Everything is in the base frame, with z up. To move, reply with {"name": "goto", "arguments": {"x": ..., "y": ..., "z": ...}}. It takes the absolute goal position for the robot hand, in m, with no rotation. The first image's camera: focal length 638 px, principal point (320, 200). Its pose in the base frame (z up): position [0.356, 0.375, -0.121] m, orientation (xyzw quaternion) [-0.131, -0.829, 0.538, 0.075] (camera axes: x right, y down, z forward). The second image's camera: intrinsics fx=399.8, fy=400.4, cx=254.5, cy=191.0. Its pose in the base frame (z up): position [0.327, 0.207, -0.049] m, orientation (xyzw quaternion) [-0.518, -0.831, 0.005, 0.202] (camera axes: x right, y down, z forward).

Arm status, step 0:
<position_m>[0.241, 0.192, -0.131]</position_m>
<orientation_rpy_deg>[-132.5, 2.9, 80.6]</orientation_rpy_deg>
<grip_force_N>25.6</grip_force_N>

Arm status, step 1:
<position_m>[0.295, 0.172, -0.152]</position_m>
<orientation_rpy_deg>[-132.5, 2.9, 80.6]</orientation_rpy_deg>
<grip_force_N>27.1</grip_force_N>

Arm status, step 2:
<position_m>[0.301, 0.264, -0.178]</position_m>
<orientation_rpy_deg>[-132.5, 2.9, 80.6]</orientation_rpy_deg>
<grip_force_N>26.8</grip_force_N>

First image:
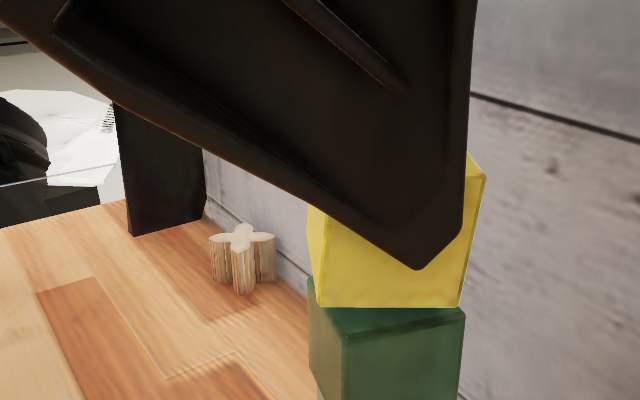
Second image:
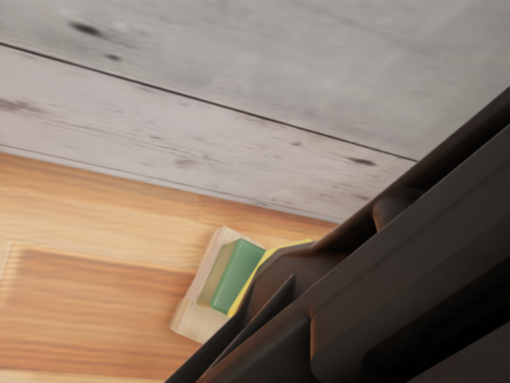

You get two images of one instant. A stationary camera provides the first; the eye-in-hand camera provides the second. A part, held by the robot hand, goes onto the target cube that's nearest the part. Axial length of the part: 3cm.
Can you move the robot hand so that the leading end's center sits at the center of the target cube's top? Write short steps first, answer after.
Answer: Now at [0.301, 0.264, -0.178]
Move by [-0.004, -0.006, -0.011]
x: 0.301 - 0.004 = 0.297
y: 0.264 - 0.006 = 0.258
z: -0.178 - 0.011 = -0.189
Answer: {"name": "goto", "arguments": {"x": 0.297, "y": 0.258, "z": -0.189}}
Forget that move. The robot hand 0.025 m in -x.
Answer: {"name": "goto", "arguments": {"x": 0.276, "y": 0.264, "z": -0.178}}
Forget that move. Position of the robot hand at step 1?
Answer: [0.295, 0.172, -0.152]
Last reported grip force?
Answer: 26.8 N
